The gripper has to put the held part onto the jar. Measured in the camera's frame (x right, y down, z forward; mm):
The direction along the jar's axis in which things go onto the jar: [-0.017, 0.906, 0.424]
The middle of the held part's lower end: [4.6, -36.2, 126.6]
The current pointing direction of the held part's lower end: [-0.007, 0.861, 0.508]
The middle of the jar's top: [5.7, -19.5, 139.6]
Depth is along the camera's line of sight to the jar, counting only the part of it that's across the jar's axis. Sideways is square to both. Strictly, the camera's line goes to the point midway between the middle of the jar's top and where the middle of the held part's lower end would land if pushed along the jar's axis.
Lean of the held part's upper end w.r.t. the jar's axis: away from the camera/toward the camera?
toward
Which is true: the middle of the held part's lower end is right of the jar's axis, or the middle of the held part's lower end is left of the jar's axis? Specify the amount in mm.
left, 1 mm
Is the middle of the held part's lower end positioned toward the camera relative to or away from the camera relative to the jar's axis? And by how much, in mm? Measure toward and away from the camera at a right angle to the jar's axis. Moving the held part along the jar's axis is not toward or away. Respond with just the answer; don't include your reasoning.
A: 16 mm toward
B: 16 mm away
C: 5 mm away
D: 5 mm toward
D
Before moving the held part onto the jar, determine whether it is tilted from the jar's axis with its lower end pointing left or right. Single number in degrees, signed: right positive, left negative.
0
